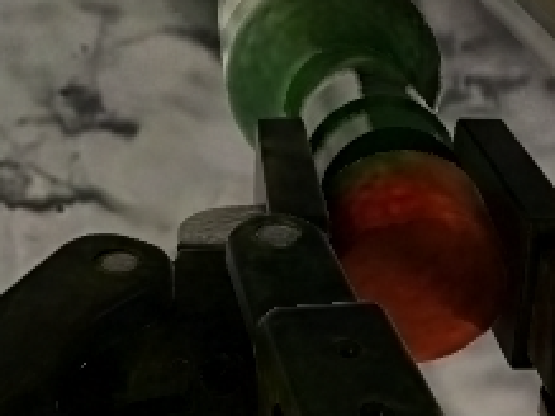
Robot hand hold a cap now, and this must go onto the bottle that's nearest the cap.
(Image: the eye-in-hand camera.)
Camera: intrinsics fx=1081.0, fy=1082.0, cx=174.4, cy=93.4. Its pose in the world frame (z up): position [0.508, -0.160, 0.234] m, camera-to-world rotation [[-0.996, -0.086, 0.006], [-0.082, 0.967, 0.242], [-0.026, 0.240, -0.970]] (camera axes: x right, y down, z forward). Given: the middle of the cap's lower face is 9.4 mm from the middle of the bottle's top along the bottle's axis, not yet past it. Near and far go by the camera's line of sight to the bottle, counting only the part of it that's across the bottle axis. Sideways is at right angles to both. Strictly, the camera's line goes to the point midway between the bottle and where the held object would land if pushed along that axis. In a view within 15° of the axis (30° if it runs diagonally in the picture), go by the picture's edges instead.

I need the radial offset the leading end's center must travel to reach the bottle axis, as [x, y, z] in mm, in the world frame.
[-1.4, -1.0, 0.0]

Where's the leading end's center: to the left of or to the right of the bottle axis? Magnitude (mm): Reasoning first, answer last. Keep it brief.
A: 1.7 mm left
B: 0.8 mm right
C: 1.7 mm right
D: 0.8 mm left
Leading end at (394, 226), bottle at (393, 198)
Gap along the axis ≈ 9.4 mm
Pushed straight on, it lands at (383, 204)
Its miss has a component of 11.3 px to the left
Scale that way ≈ 6.64 px/mm
Offset = 11.3 / 6.64 = 1.7 mm
So: A

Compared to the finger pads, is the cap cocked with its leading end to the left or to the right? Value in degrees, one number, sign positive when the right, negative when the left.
0

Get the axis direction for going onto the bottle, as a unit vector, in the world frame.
[0.00, 0.00, -1.00]

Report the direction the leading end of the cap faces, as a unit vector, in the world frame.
[0.05, -0.25, -0.97]

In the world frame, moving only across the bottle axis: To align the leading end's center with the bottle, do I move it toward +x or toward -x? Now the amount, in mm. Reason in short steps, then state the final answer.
Move to the right ≈ 1.7 mm, along [-0.85, -0.53, 0.00]
Move further from the camera ≈ -0.1 mm, along [-0.53, 0.85, 0.00]
x: 1.7 × -0.85 + -0.1 × -0.53 = -1.4 mm
So: -x, 1.4 mm

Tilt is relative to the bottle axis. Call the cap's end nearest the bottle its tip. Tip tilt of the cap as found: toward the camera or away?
As found, the tip is tilted 14° toward the camera.

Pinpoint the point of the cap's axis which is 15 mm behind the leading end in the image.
(415, 292)

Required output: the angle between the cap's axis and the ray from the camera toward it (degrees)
37°

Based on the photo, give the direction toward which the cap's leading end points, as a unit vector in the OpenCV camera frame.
[-0.01, -0.48, 0.88]

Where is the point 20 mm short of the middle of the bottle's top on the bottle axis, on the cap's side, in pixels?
(419, 248)

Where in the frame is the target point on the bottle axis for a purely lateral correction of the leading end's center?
(404, 220)

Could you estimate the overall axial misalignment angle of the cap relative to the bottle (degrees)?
15°
